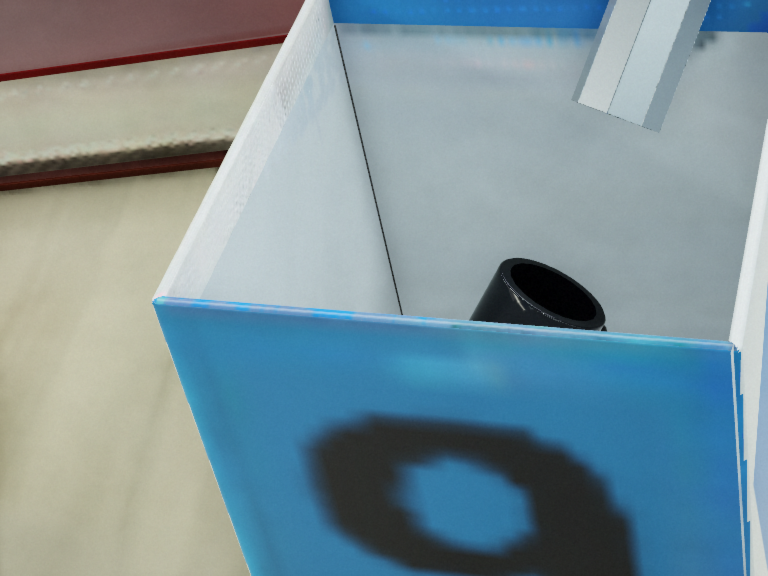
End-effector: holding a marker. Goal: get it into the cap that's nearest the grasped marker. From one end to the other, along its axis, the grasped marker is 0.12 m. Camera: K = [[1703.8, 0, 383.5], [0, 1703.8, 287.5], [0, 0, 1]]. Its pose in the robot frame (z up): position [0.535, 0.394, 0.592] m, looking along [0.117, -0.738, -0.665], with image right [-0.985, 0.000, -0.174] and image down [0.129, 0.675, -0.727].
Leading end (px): (614, 116)
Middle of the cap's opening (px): (553, 291)
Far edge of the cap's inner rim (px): (562, 276)
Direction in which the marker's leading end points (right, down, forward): [-0.35, 0.93, 0.13]
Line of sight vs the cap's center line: 68 deg
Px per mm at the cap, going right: 5.5
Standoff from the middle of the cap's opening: 36.0 mm
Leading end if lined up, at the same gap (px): (649, 127)

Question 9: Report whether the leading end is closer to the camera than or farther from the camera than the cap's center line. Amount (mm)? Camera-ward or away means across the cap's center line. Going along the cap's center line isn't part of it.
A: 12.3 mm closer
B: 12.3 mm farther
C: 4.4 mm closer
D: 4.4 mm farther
C

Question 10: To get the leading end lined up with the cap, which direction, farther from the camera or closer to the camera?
Farther

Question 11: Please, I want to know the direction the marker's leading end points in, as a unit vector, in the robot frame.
[0.47, 0.53, -0.70]

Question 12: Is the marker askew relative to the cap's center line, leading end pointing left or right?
Right

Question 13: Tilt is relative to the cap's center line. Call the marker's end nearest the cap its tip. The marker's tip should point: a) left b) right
a

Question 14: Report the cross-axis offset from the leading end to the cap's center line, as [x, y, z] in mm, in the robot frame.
[-5.8, -1.5, -4.6]

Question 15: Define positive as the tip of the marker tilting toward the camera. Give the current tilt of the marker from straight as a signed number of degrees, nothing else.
17
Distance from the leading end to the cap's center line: 7.6 mm
